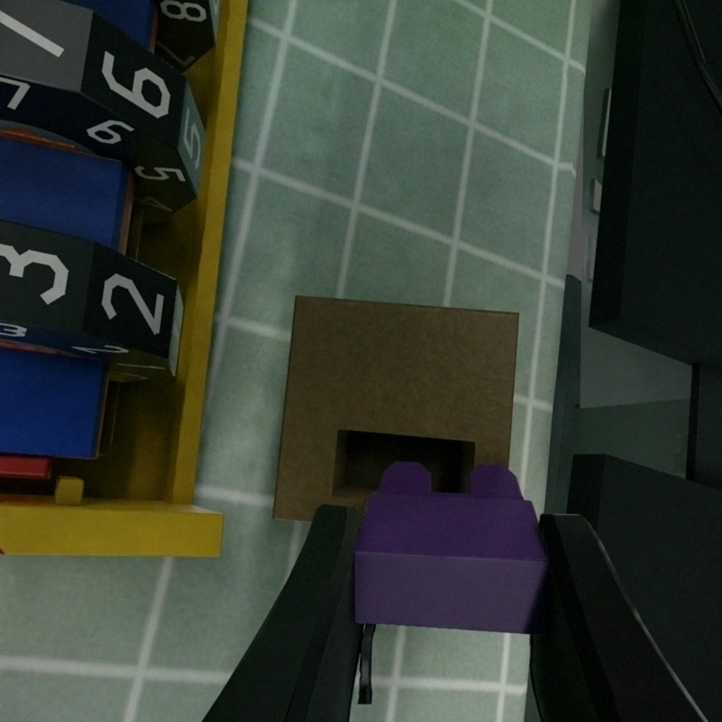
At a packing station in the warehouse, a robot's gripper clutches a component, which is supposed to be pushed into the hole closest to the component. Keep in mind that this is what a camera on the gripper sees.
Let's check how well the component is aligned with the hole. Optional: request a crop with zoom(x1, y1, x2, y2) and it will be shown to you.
zoom(190, 240, 590, 640)
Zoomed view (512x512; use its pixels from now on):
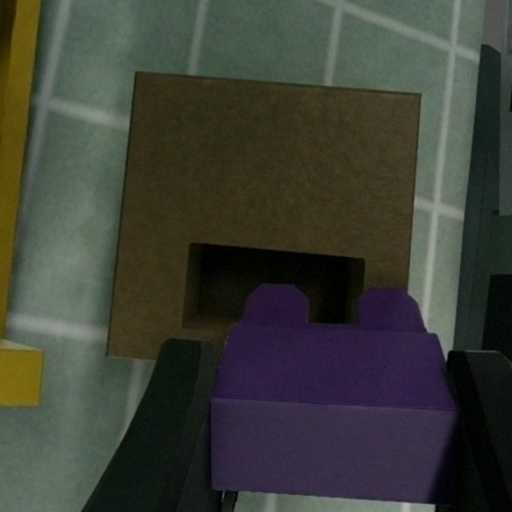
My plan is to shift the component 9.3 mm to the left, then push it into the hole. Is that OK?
No. Swing the component's tail end 4° to the right and 16° toward the top of the picture, pivoting on its leading end. Turn it 4° clockwise, as seen from its tail end. Then make that move, and slide it straight in.
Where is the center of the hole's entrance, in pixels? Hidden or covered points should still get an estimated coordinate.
(273,293)
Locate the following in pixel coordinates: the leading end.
(331,296)
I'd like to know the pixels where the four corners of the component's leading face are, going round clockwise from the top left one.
(256,281), (408,286), (407,310), (257,305)
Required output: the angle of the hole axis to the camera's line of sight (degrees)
3°
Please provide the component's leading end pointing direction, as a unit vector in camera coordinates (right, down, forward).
[0.13, -0.18, 0.98]
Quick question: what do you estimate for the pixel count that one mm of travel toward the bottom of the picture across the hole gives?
6.1
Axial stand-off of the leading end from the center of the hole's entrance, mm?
Unclear from nearly end-on: roughly 0 to 9 mm. A look from the side would help.
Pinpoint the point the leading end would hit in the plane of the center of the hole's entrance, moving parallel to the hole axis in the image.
(330,294)
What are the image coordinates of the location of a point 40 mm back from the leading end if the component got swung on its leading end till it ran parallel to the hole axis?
(357,319)
